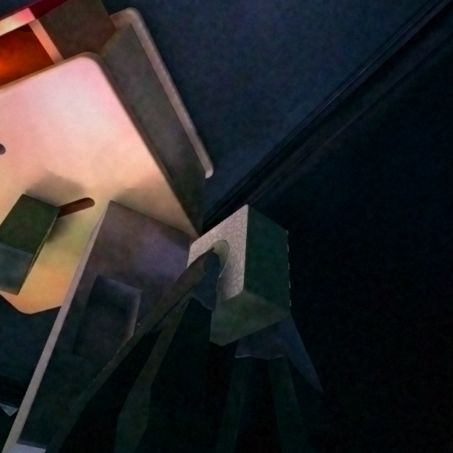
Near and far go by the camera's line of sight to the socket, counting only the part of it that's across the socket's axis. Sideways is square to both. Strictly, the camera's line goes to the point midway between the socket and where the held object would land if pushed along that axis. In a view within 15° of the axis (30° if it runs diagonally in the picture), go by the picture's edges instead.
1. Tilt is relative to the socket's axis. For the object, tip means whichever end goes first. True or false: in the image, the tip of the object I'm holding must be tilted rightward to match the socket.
True
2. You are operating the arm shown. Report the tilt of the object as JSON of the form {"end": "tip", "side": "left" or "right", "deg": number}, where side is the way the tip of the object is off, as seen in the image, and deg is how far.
{"end": "tip", "side": "left", "deg": 12}
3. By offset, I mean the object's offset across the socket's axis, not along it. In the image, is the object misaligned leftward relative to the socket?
No
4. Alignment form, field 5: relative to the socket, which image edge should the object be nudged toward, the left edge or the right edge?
Left edge
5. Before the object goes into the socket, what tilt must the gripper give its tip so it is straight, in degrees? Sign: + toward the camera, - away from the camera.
+5°
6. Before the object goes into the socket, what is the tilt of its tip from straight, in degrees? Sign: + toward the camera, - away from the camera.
-5°
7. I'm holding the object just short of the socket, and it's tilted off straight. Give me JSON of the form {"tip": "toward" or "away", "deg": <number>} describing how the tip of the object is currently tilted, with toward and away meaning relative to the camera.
{"tip": "away", "deg": 5}
